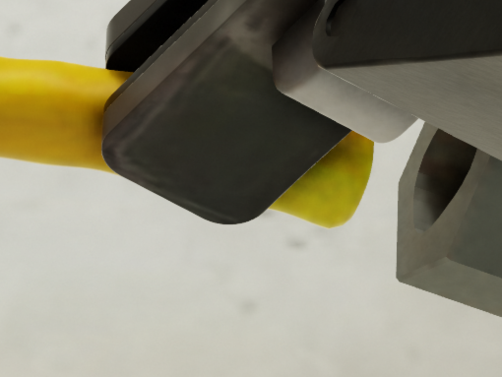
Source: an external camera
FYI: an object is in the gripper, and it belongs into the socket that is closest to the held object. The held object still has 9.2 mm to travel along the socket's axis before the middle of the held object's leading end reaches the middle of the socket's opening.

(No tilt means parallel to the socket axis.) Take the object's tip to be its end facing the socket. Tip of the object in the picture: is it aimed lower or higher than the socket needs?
higher
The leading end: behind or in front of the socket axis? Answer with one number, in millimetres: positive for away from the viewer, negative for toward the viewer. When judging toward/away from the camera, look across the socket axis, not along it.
-1.7
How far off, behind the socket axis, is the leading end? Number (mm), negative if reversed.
-1.7
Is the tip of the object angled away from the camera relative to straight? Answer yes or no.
no
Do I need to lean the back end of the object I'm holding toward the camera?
Yes.
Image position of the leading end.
[366, 177]
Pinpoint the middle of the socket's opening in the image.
[447, 159]
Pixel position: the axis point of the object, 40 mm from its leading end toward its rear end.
[32, 113]
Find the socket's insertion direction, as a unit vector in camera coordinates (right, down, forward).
[0.90, 0.33, 0.28]
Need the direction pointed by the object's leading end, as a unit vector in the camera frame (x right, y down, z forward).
[0.96, 0.19, 0.20]
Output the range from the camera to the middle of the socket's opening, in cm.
55.5 cm
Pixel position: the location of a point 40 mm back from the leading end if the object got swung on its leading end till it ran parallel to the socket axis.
[51, 65]
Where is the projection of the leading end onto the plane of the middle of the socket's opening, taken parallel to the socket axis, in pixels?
[437, 202]
